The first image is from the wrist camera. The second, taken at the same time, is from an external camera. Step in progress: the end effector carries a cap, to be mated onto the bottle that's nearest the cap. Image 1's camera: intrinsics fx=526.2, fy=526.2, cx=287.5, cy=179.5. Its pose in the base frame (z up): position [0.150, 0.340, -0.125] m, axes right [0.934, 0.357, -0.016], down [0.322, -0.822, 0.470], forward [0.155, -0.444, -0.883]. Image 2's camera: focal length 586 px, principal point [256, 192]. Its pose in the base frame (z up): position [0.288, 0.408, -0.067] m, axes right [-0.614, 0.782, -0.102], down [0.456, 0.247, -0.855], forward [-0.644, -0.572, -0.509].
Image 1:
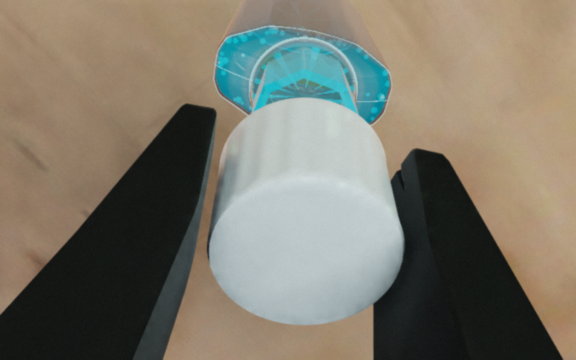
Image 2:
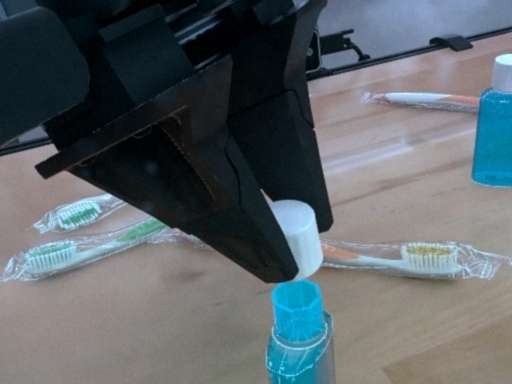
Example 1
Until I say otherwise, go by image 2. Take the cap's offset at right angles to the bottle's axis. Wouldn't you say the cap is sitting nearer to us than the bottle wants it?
No

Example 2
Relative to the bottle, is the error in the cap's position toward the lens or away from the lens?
Away from the lens
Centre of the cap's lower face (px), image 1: [302, 172]
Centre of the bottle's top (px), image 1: [304, 123]
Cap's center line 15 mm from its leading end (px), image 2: [282, 225]
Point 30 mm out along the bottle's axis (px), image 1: [307, 224]
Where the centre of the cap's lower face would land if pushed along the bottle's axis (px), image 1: [302, 133]
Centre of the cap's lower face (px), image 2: [289, 261]
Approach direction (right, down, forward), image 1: [0.02, -0.47, 0.88]
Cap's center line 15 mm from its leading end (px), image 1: [305, 241]
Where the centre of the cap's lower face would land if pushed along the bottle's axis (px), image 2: [292, 293]

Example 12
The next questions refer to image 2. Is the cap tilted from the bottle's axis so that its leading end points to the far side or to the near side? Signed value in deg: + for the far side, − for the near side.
-1
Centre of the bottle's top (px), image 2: [296, 294]

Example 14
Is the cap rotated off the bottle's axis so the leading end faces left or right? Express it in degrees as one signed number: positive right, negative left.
+5
